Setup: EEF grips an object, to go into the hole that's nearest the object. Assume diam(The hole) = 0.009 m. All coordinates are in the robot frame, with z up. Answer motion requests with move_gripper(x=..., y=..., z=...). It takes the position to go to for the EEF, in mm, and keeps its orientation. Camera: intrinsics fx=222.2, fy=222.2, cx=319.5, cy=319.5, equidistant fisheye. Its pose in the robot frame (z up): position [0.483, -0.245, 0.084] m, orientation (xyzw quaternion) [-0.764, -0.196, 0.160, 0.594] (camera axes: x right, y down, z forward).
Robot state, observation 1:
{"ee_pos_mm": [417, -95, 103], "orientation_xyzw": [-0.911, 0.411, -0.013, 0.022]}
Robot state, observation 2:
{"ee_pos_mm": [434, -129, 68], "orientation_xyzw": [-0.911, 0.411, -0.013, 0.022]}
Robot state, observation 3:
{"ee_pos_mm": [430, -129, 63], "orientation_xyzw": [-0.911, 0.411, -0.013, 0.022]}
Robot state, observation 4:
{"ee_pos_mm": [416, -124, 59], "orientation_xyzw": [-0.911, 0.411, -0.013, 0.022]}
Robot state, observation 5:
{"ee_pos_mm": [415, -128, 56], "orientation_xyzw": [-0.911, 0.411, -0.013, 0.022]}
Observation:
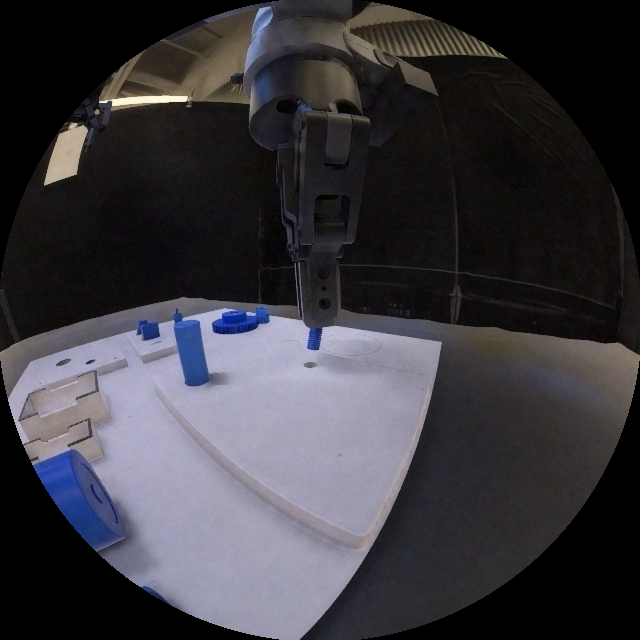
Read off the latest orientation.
[-0.911, 0.411, -0.013, 0.022]

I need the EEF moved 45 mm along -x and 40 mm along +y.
move_gripper(x=370, y=-88, z=56)

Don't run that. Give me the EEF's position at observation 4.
[416, -124, 59]
